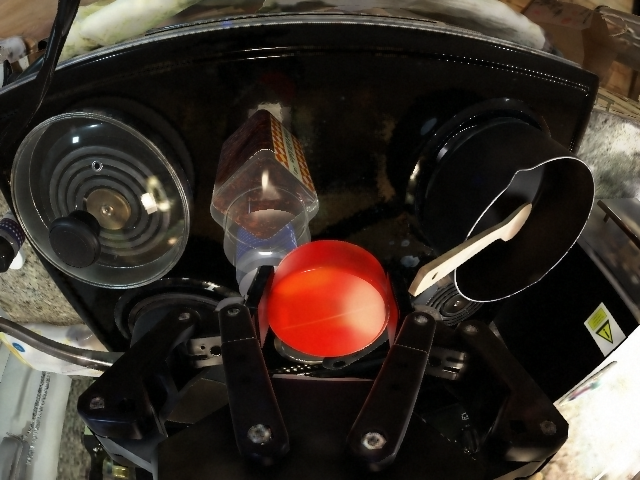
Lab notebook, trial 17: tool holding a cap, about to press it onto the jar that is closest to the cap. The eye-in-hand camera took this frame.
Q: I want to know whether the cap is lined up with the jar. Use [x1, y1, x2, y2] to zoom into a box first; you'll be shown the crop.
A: [170, 120, 430, 380]
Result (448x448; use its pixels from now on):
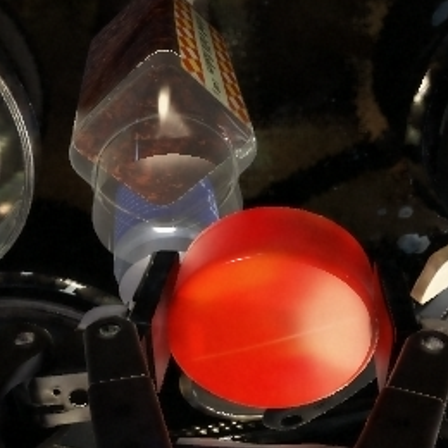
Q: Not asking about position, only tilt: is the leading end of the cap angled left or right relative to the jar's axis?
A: Right
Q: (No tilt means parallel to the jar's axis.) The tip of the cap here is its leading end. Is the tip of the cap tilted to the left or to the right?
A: The tip is tilted to the right.
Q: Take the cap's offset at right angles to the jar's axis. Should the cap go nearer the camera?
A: Yes
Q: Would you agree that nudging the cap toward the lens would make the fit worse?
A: No
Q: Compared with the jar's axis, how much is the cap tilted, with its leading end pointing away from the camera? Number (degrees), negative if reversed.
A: 14
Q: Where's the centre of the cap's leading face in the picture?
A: x=275, y=289
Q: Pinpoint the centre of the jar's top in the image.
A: x=168, y=216
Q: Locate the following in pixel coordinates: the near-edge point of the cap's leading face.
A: x=270, y=203
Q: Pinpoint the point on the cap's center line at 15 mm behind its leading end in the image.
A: x=273, y=323
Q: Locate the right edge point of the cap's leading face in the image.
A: x=372, y=282
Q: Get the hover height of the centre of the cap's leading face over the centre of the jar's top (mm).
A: 36.6
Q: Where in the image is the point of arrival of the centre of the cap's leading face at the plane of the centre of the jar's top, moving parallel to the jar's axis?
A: x=253, y=207
